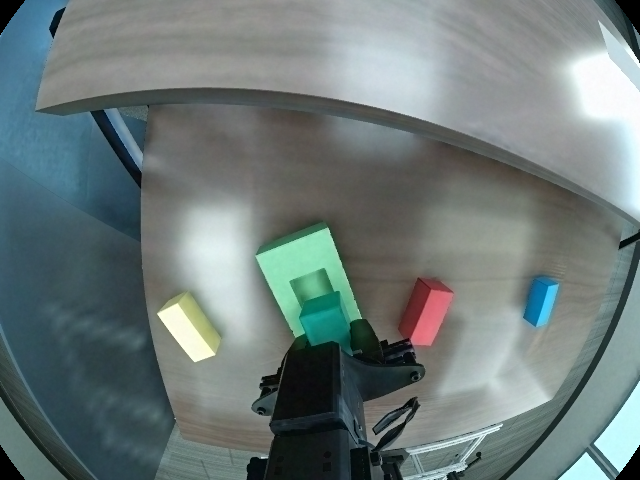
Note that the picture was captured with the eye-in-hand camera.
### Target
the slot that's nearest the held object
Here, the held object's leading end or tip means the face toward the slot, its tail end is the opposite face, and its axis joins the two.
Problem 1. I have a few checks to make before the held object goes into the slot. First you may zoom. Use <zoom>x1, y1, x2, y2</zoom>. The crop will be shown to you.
<zoom>230, 250, 410, 430</zoom>
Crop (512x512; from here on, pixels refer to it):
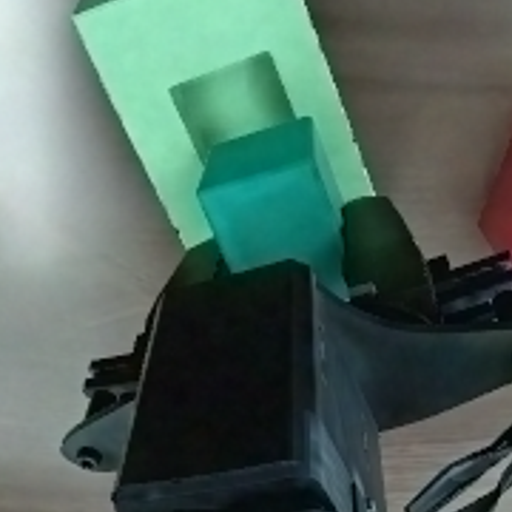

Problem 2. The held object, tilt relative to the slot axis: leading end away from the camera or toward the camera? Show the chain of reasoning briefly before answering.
Leading end at (296, 223)
10 mm back along its center line: (296, 241)
If it were straight, that would be at (301, 244)
The difference has a component of 3.1 px toward the camera
At about 2.99 px/mm, that's 3.1 / 2.99 = 1.0 mm
Its tail end leans asin(1.0 / 10) = 6° that way, so its leading end points away from the camera
=> Away

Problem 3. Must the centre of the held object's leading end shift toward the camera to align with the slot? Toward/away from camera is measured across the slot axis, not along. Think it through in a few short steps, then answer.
Leading end at (296, 223), slot at (257, 160)
Gap along the axis ≈ 16.6 mm
Pushed straight in, it lands at (289, 193)
Its miss has a component of 39.2 px away from the camera
Scale that way ≈ 2.91 px/mm
Offset = 39.2 / 2.91 = 13.5 mm
=> Yes

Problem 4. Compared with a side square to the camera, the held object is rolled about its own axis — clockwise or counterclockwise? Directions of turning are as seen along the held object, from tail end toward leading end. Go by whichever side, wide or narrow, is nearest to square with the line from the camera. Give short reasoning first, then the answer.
Across its leading end, its midline runs from (247, 237) to (346, 208)
Square to the camera, that would run from (244, 222) to (349, 224)
So it's rolled about 20° counterclockwise
=> Counterclockwise

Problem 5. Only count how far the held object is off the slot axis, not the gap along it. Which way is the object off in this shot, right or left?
It's off to the right.

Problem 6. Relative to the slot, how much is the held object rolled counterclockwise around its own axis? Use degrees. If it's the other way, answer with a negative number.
-1

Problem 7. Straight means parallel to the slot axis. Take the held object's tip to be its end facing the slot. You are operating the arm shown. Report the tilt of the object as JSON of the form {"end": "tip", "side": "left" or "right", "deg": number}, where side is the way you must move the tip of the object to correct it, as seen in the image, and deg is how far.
{"end": "tip", "side": "left", "deg": 7}

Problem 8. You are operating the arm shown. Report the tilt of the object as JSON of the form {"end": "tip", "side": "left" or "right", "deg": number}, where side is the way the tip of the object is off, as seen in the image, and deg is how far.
{"end": "tip", "side": "right", "deg": 7}
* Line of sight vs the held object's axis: 29 deg
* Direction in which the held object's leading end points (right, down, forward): [0.06, -0.17, 0.98]
